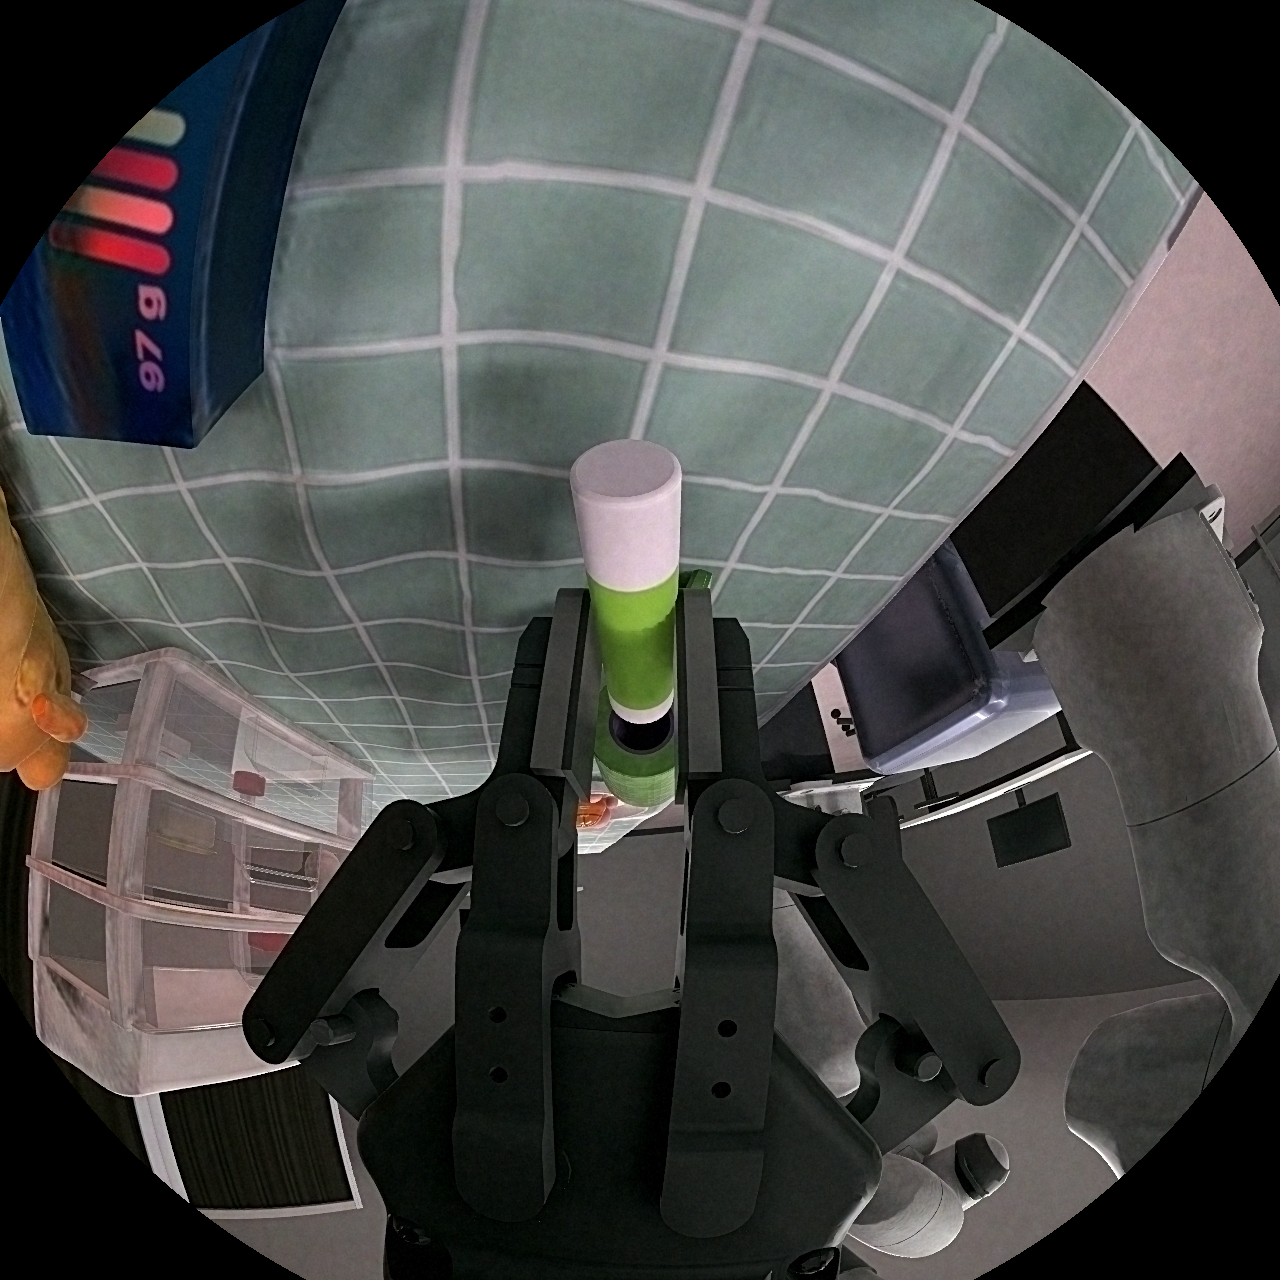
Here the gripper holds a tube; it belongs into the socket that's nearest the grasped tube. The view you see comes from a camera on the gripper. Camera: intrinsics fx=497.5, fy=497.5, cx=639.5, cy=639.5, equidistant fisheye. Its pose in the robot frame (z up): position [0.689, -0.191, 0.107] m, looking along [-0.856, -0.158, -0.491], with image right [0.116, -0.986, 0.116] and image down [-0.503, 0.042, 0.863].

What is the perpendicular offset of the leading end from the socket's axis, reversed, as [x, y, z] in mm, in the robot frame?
[0.0, 0.2, -2.0]

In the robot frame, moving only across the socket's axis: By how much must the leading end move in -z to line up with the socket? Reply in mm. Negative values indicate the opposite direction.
2.0

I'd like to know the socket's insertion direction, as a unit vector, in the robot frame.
[-0.99, -0.14, 0.00]

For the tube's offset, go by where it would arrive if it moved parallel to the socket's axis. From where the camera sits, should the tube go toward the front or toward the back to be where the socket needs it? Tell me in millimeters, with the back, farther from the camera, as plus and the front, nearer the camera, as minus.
+2.0 mm

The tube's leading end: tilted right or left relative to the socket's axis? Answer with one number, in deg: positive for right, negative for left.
1

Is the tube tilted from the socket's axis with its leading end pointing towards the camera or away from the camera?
Towards

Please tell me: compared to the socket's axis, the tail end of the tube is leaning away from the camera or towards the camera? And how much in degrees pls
5° away

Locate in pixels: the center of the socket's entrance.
(641, 723)

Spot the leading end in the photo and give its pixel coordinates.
(641, 696)

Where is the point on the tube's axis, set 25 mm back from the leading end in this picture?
(637, 640)

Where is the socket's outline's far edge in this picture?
(640, 696)

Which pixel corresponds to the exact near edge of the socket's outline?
(643, 750)

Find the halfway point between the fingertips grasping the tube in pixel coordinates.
(635, 642)

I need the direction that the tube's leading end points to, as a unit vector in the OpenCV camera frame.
[0.04, 0.57, 0.82]

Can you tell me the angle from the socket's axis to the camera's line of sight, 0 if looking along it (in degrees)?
20

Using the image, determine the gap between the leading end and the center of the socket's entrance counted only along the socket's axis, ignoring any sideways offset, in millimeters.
25.7

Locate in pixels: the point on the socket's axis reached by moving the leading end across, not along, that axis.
(639, 688)

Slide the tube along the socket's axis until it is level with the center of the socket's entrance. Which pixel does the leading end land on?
(643, 729)
